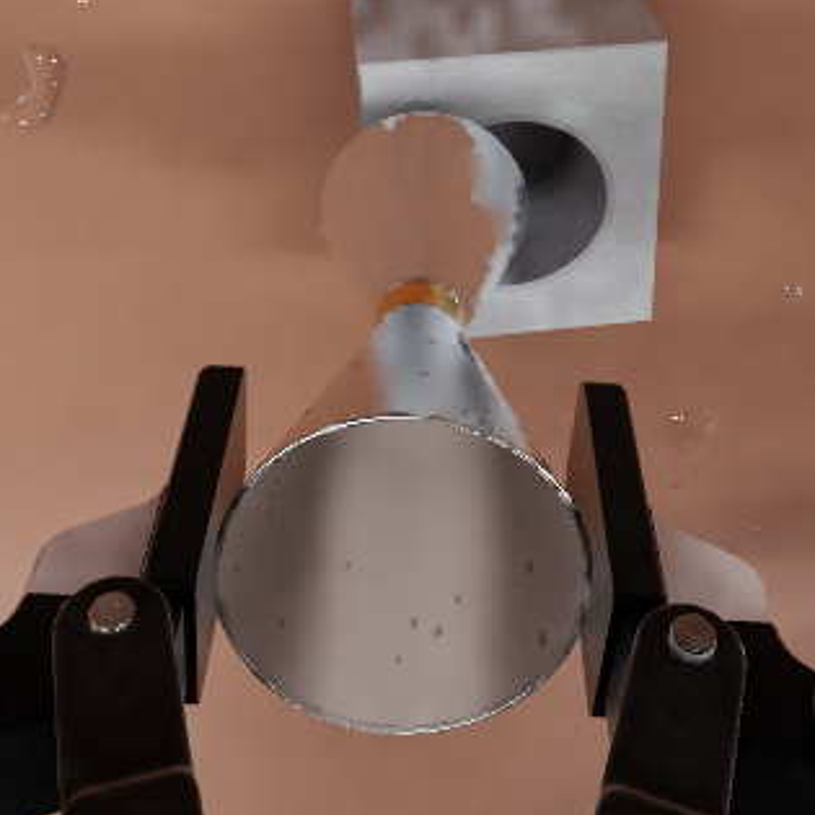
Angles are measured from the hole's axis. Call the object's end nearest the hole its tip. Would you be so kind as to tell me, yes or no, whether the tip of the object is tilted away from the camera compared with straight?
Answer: Yes
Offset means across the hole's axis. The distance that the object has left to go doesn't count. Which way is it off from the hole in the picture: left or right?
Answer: Left
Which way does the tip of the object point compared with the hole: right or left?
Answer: Right
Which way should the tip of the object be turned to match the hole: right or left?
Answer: Left
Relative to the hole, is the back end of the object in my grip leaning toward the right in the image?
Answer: No
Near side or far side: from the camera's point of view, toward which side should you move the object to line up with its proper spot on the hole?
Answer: Far side
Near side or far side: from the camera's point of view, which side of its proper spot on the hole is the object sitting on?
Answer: Near side
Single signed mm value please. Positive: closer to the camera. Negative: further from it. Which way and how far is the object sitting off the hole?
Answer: 13.2
